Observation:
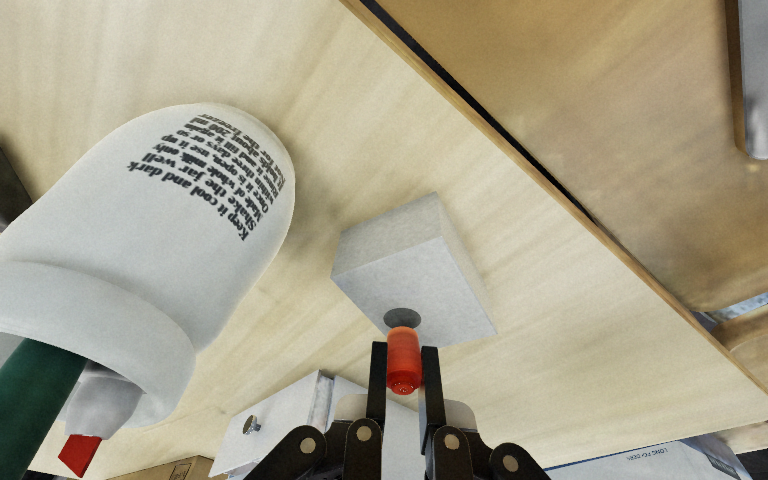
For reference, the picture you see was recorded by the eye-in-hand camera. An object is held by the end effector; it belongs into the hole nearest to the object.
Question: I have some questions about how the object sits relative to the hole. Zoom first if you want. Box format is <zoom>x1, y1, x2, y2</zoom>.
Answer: <zoom>340, 280, 490, 430</zoom>
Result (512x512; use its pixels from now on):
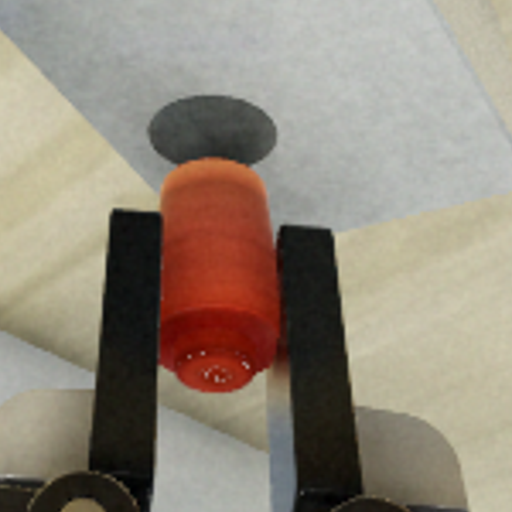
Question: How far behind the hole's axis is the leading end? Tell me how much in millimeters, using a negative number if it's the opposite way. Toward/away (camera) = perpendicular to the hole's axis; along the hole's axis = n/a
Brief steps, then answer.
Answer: Leading end at (213, 190), hole at (212, 135)
Gap along the axis ≈ 5.6 mm
Pushed straight in, it lands at (213, 158)
Its miss has a component of 23.2 px away from the viewer
Scale that way ≈ 3.94 px/mm
Offset = 23.2 / 3.94 = 5.9 mm
Answer: +5.9
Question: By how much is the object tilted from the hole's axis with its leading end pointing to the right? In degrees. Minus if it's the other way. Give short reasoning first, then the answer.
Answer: Leading end at (213, 190)
20 mm back along its center line: (214, 316)
If it were straight, that would be at (211, 321)
The difference has a component of 2.7 px to the right
At about 7.5 px/mm, that's 2.7 / 7.5 = 0.4 mm
Its tail end leans asin(0.4 / 20) = 1° that way, so its leading end points to the left
Answer: -1
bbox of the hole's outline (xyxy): [147, 94, 277, 172]
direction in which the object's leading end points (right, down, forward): [0.04, -0.60, 0.80]
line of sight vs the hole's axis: 55°
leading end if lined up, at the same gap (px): (212, 167)
